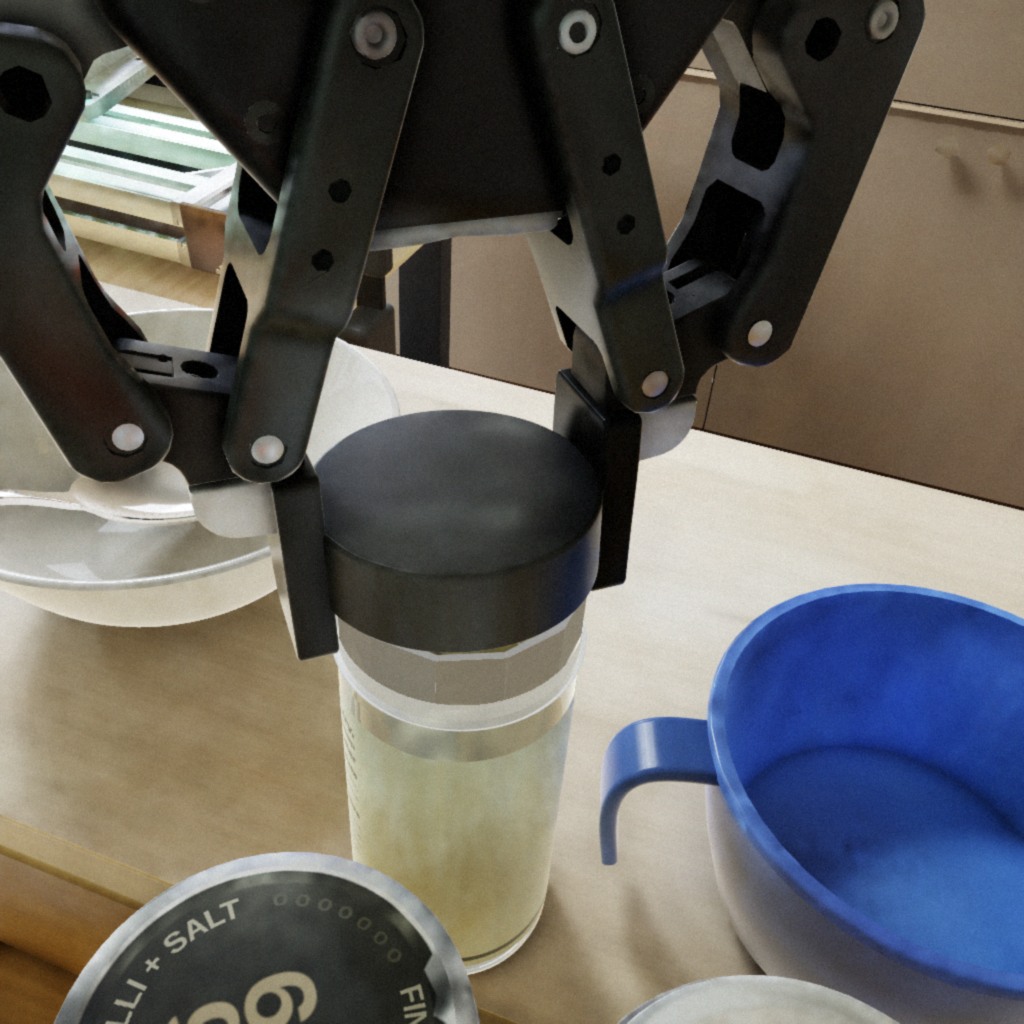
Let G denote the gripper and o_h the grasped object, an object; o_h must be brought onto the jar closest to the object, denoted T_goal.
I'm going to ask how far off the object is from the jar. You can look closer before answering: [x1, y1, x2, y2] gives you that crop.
[330, 390, 780, 840]
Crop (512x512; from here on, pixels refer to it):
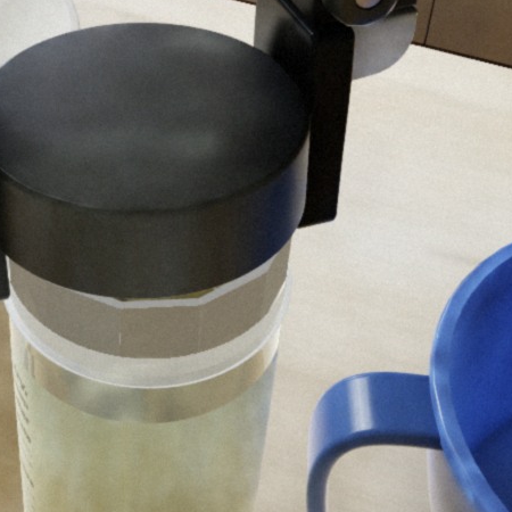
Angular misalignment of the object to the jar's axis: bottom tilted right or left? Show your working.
Bottom at (142, 186)
10 mm back along its center line: (141, 134)
If it were straight, that would be at (144, 137)
The difference has a component of 2.5 px left
At about 6.61 px/mm, that's 2.5 / 6.61 = 0.4 mm
Its upper end leans asin(0.4 / 10) = 2° that way, so its bottom points right
Final answer: Right
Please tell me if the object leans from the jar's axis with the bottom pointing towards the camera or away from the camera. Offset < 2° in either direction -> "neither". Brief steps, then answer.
Bottom at (142, 186)
10 mm back along its center line: (141, 134)
If it were straight, that would be at (144, 137)
The difference has a component of 2.8 px away from the camera
At about 4.16 px/mm, that's 2.8 / 4.16 = 0.7 mm
Its upper end leans asin(0.7 / 10) = 4° that way, so its bottom points towards the camera
Final answer: Towards
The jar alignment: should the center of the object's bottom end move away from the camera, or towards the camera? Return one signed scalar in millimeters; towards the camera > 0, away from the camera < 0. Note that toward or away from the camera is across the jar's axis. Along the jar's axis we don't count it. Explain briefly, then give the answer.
Bottom at (142, 186), jar at (149, 202)
Gap along the axis ≈ 2.0 mm
Pushed straight on, it lands at (142, 196)
Its miss has a component of 6.4 px away from the camera
Scale that way ≈ 4.28 px/mm
Offset = 6.4 / 4.28 = 1.5 mm
Final answer: 1.5
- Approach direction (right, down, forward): [-0.06, 0.77, 0.63]
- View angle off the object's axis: 52°
